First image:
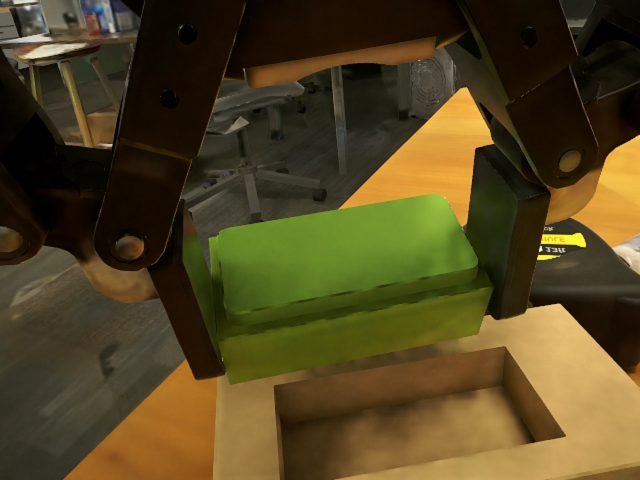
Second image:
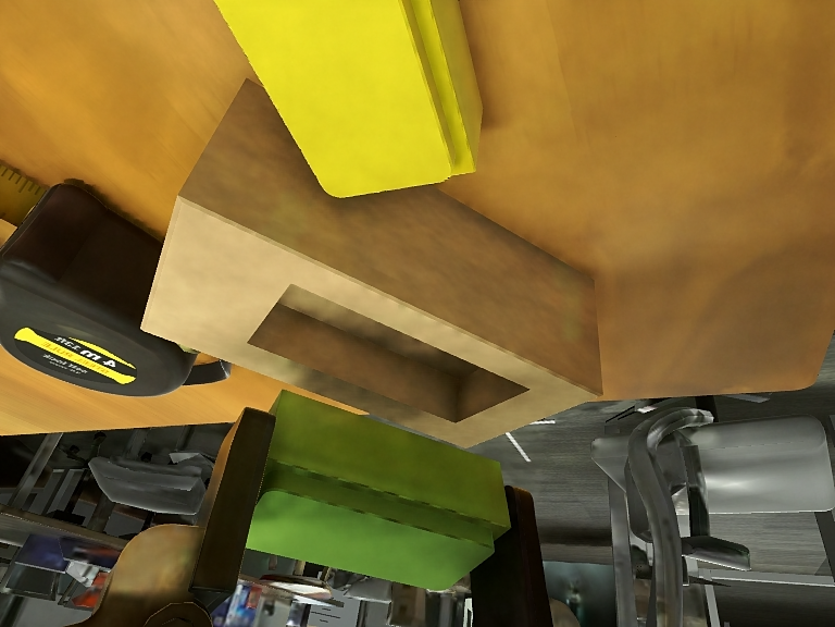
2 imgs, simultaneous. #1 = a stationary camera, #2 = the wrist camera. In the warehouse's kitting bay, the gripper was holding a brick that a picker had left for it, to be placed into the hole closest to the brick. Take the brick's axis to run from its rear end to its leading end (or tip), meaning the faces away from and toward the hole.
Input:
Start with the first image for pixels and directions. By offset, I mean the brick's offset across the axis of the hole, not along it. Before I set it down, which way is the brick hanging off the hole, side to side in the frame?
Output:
Left
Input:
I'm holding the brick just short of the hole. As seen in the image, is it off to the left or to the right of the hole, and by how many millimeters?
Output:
To the left, 14.5 mm
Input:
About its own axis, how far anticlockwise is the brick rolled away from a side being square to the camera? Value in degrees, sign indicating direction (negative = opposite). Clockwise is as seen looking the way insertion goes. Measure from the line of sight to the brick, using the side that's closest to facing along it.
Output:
14
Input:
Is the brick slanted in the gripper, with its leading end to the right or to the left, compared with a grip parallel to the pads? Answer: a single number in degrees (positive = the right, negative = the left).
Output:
-3
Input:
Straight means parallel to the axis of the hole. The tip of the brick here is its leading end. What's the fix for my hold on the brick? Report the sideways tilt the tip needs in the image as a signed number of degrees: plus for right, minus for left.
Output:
4°
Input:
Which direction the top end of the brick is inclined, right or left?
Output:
It is inclined to the right.
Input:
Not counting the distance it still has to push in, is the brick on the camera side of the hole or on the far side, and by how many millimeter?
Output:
On the far side, 20.7 mm.
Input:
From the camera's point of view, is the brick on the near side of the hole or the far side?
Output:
The far side.
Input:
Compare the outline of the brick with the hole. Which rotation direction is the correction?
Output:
Clockwise
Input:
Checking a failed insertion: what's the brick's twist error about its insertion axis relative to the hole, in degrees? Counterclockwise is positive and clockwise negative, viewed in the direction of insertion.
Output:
3°
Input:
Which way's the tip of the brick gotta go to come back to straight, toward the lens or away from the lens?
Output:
Toward
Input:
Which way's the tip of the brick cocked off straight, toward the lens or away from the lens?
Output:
Away
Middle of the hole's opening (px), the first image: [406, 408]
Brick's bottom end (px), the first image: [343, 308]
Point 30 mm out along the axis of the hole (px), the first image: [403, 308]
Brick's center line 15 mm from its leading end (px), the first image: [343, 272]
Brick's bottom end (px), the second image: [372, 460]
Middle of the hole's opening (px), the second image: [388, 366]
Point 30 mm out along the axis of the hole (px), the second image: [365, 486]
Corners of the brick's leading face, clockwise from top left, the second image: [280, 388], [500, 461], [441, 515], [240, 459]
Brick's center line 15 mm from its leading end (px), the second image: [369, 511]
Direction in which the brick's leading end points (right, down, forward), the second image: [-0.03, -0.62, 0.78]
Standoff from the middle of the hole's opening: 16.2 mm
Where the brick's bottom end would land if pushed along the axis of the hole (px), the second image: [382, 406]
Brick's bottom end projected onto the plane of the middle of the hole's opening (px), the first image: [347, 355]
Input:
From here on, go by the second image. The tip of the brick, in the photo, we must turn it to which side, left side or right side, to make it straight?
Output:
right
